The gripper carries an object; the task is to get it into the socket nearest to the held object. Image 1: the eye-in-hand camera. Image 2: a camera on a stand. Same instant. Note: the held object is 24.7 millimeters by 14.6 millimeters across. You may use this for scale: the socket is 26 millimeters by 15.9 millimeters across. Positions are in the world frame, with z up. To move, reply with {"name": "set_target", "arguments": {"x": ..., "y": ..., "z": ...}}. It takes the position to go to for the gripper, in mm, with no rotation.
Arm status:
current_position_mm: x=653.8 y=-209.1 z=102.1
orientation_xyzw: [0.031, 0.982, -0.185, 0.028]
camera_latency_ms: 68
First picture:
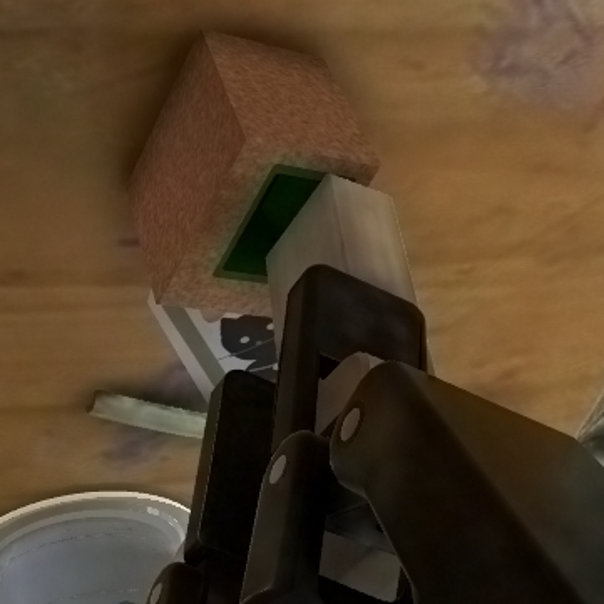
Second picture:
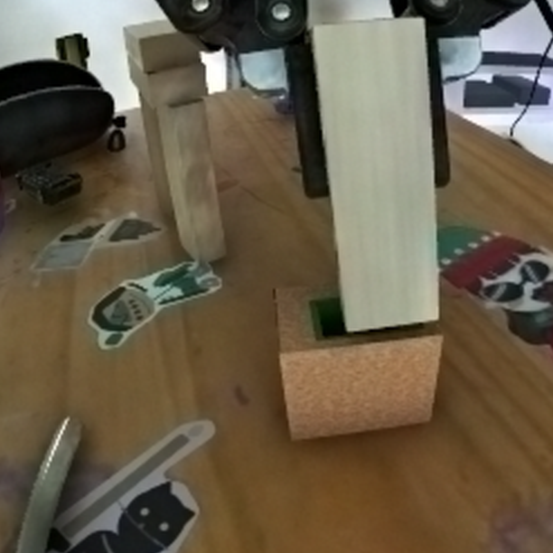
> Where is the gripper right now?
x=653.8 y=-209.1 z=102.1
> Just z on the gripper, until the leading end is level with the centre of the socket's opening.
{"name": "set_target", "arguments": {"x": 653.8, "y": -209.1, "z": 98.1}}
